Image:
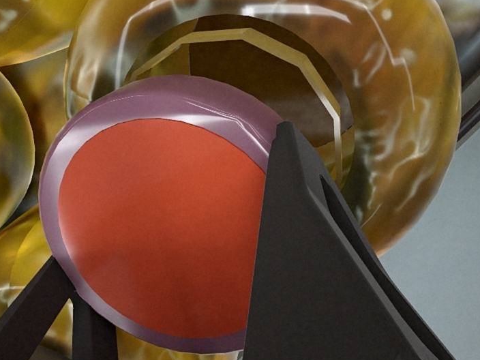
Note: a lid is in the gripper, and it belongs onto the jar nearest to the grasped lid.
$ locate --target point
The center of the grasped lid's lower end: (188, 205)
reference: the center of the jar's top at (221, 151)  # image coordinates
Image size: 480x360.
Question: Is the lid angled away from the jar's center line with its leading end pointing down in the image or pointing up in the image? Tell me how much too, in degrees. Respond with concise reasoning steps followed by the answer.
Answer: Leading end at (188, 205)
10 mm back along its center line: (175, 224)
If it were straight, that would be at (176, 223)
The difference has a component of 2.0 px down in the image
At about 3.65 px/mm, that's 2.0 / 3.65 = 0.5 mm
Its tail end leans asin(0.5 / 10) = 3° that way, so its leading end points up in the image
Final answer: Up, 3°
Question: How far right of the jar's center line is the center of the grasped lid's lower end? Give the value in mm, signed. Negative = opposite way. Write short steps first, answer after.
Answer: Leading end at (188, 205), jar at (221, 151)
Gap along the axis ≈ 4.8 mm
Pushed straight on, it lands at (193, 197)
Its miss has a component of 28.4 px left
Scale that way ≈ 3.63 px/mm
Offset = 28.4 / 3.63 = 7.8 mm
Final answer: -7.8
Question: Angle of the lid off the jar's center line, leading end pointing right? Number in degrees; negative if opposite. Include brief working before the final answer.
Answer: Leading end at (188, 205)
10 mm back along its center line: (175, 224)
If it were straight, that would be at (176, 223)
The difference has a component of 1.4 px left
At about 3.89 px/mm, that's 1.4 / 3.89 = 0.4 mm
Its tail end leans asin(0.4 / 10) = 2° that way, so its leading end points right
Final answer: 2
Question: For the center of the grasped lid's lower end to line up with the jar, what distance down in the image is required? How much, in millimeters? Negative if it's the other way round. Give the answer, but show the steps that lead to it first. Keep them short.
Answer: Leading end at (188, 205), jar at (221, 151)
Gap along the axis ≈ 4.8 mm
Pushed straight on, it lands at (193, 197)
Its miss has a component of 49.7 px down in the image
Scale that way ≈ 3.46 px/mm
Offset = 49.7 / 3.46 = 14.4 mm
Final answer: -14.4
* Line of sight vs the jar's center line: 24°
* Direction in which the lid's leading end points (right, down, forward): [0.28, -0.31, 0.91]
